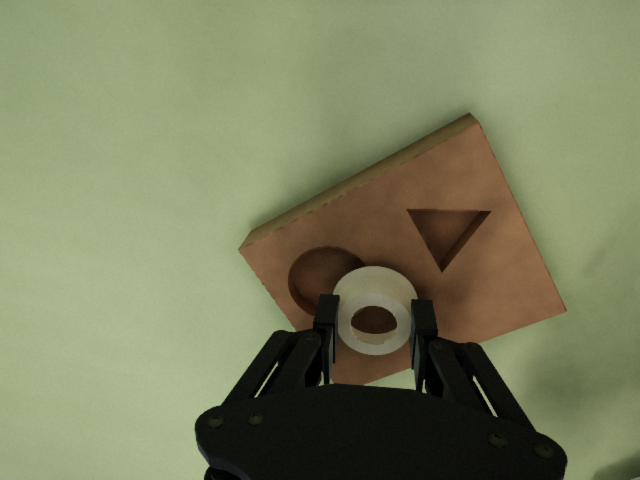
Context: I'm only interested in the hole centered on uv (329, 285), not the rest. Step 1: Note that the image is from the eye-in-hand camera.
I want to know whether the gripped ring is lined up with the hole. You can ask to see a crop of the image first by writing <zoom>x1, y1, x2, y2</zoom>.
<zoom>220, 150, 540, 470</zoom>
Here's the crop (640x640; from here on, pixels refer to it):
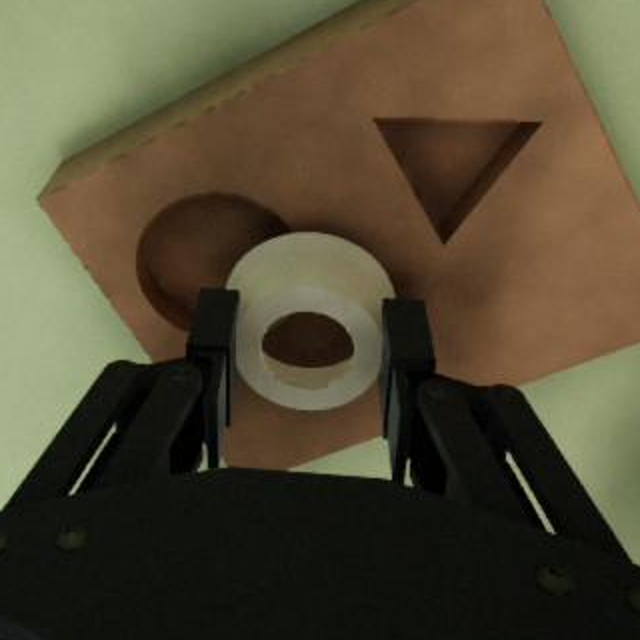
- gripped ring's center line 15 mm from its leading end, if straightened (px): [306, 348]
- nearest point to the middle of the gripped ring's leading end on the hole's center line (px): [216, 285]
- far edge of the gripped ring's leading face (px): [297, 374]
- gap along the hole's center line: 6 mm
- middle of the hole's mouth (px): [219, 270]

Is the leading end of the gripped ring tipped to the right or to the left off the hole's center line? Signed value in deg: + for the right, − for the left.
-1
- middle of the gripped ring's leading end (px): [308, 306]
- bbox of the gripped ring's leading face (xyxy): [224, 231, 395, 375]

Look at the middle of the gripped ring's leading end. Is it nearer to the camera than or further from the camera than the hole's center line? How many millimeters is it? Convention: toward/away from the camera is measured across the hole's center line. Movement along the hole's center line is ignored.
further, 2 mm

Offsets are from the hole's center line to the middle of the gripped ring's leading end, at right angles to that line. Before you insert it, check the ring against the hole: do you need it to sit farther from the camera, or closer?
Closer
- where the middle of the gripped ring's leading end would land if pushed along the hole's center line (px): [309, 290]
